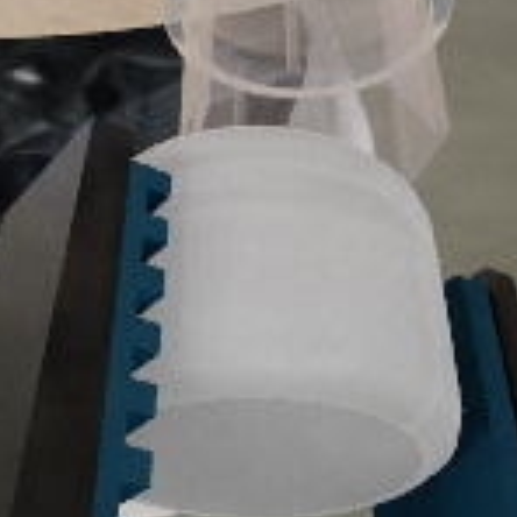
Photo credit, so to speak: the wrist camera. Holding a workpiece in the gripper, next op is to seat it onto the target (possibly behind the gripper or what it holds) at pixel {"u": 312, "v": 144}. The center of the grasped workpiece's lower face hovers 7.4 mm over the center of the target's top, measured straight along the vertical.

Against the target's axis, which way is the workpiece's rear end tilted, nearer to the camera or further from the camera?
Nearer

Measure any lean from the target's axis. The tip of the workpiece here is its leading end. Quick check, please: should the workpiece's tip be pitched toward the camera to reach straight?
Yes

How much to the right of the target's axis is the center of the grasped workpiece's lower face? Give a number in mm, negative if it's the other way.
-5.9

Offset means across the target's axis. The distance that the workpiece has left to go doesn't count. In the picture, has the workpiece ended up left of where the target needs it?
Yes

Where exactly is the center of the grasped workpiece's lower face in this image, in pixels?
[254, 216]

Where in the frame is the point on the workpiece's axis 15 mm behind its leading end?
[255, 376]

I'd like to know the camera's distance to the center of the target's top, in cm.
9.3 cm

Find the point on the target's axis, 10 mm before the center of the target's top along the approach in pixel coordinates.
[317, 238]

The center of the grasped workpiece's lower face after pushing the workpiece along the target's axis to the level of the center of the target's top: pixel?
[254, 148]
